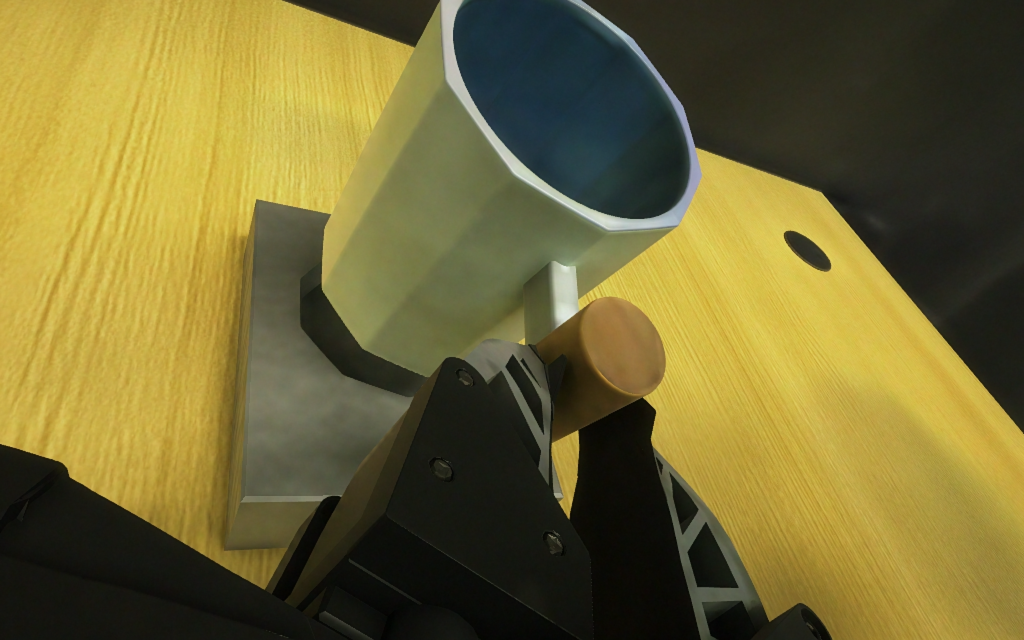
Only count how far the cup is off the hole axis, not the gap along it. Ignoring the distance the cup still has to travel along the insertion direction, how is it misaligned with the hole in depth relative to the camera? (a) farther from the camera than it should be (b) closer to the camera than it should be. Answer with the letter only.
b

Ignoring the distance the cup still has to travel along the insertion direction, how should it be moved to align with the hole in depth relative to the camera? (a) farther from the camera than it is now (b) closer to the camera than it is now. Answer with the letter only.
a

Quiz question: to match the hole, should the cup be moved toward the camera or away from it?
Away from it

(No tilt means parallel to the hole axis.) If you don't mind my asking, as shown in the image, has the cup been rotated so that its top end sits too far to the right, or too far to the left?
Its top end sits 8° too far to the right.

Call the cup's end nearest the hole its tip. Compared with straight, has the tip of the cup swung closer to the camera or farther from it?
farther

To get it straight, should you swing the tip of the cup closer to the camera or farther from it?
closer

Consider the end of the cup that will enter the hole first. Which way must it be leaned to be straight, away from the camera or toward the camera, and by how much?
Toward the camera, 13°
